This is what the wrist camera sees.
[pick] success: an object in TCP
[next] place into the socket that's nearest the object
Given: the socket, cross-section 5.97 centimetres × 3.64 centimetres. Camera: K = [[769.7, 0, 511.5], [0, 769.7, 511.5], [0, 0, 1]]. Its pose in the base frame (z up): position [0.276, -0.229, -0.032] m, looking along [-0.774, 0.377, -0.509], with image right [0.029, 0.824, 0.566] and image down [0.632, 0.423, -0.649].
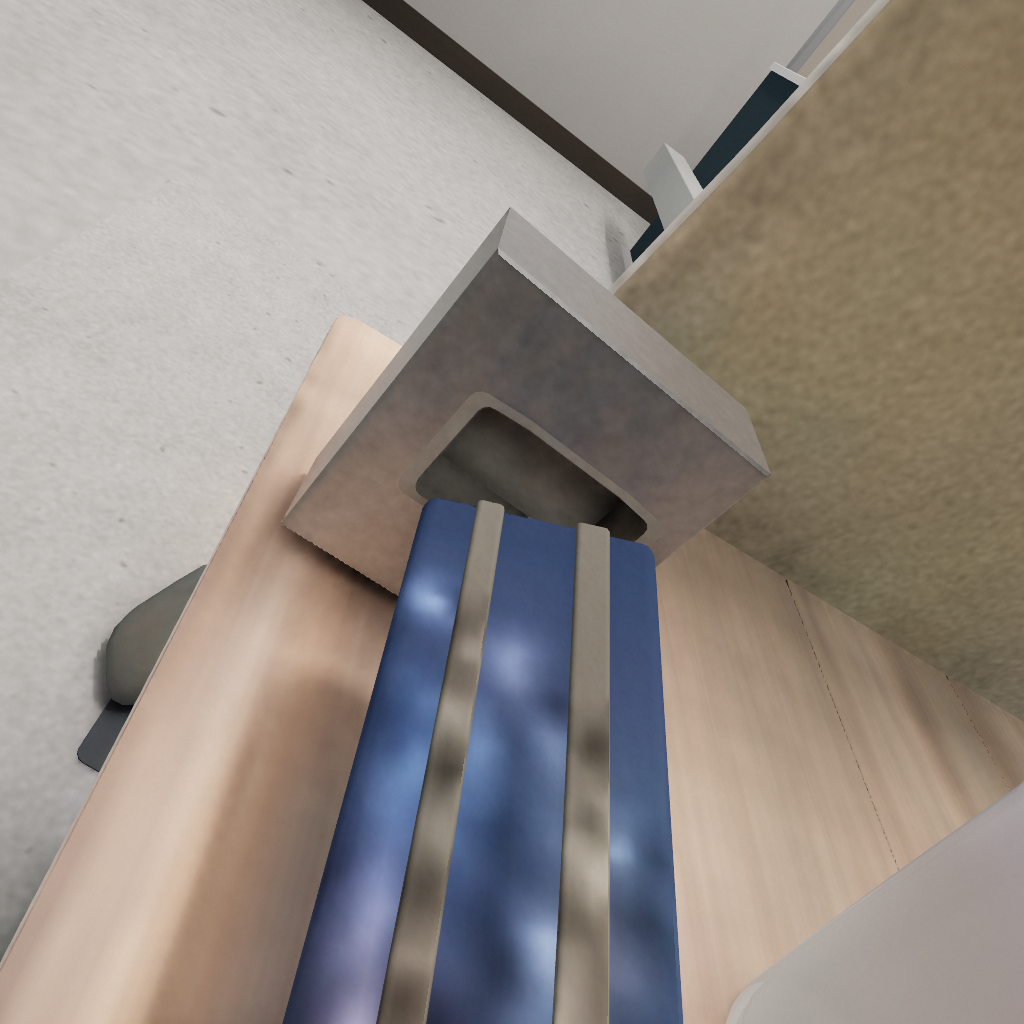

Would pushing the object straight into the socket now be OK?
No. Tilt the object's tail end 7° toward the viewer, pivoting on its leading end. Roll it 26° clockwise, as seen from its tail end. Shift the object 3.2 mm away from the viewer. Then guide it straight in.
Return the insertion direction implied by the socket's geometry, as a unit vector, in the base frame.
[-0.99, 0.12, 0.00]
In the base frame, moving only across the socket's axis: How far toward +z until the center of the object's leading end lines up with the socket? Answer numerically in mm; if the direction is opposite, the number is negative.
-2.9
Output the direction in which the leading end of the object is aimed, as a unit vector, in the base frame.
[-0.99, 0.07, 0.11]
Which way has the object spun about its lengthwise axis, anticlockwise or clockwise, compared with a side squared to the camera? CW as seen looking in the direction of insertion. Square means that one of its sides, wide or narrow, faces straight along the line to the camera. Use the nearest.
Clockwise
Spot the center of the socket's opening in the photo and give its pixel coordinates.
(532, 506)
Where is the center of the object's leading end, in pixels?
(528, 558)
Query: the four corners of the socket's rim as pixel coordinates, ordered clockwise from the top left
(488, 399), (655, 524), (569, 596), (409, 488)
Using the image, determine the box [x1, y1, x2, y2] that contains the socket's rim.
[409, 399, 655, 596]
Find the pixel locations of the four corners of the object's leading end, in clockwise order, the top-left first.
(429, 486), (657, 538), (615, 622), (412, 577)
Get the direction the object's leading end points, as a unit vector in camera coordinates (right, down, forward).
[0.09, -0.67, 0.74]
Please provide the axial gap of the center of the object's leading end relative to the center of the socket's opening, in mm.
27.7 mm
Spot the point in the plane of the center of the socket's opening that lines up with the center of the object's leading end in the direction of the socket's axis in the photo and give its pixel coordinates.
(534, 496)
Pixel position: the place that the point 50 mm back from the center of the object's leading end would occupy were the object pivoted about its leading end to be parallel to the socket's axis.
(514, 717)
